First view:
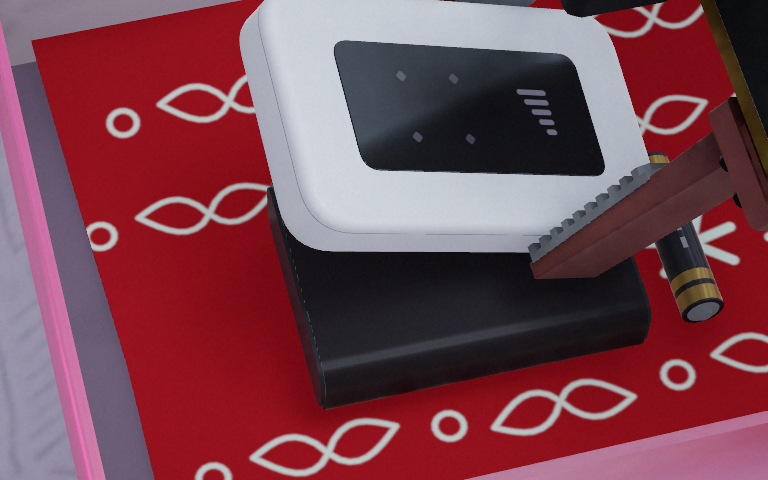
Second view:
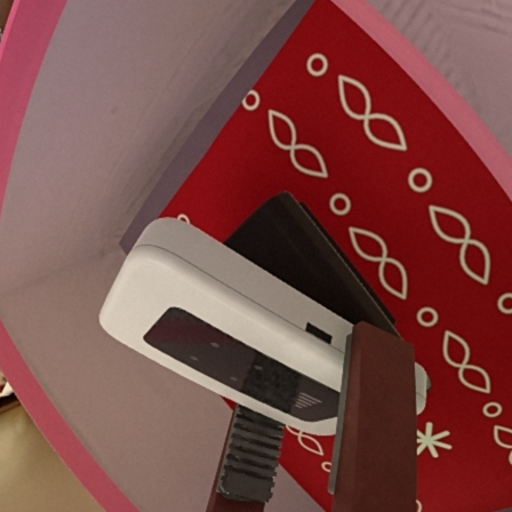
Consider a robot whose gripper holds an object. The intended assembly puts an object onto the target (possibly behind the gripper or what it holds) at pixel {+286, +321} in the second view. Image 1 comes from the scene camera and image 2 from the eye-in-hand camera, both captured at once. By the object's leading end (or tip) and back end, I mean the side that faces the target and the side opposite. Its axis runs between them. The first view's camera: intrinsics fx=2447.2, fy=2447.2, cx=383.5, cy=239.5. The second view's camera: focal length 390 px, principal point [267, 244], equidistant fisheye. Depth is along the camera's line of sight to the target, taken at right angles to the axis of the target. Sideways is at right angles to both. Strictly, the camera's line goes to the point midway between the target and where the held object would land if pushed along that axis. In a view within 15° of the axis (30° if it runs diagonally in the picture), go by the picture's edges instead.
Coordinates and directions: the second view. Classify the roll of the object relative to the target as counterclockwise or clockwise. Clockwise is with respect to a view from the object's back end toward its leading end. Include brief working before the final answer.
Across its leading end, its midline runs from [130, 257] to [374, 393]
Matched to the target, that would run from [132, 254] to [370, 394]
So it's rolled about 2° counterclockwise
So: counterclockwise
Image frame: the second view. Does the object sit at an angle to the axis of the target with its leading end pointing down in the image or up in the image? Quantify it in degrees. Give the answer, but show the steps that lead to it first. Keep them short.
Leading end at [266, 337]
10 mm back along its center line: [258, 365]
If it were straight, that would be at [249, 353]
The difference has a component of 14.4 px down in the image
At about 3.37 px/mm, that's 14.4 / 3.37 = 4.3 mm
Its back end leans asin(4.3 / 10) = 25° that way, so its leading end points up in the image
So: up, 25°
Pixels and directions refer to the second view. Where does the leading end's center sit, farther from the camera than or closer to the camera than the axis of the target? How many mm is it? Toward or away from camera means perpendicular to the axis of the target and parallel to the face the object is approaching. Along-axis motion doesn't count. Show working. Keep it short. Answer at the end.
The second view: leading end at [266, 337], target at [286, 321]
The first view: leading end at [439, 139], target at [457, 240]
Let g be the gap along the axis, d the offset away from the second view's camera, and s the offset downward in the second view
s ≈ -0.7 mm
In the second view it looks 7.8 mm out along the axis: 0.65 g + 0.76 d = 7.8
In the first view it looks 22.3 mm out along the axis: 0.53 g - 0.74 d + 0.41 s = 22.3
Solving: g = 26.0 mm, d = -11.9 mm
So: closer, 11.9 mm
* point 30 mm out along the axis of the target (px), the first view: [464, 168]
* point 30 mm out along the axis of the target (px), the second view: [242, 363]
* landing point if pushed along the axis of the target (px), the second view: [302, 302]
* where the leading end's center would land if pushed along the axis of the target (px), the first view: [433, 201]
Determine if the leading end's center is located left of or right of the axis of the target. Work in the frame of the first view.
left
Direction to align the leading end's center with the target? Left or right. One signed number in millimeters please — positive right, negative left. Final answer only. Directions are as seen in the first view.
6.2
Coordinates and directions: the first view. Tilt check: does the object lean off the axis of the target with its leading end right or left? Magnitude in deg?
left, 28°
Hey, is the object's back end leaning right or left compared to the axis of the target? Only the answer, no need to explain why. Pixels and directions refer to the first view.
right
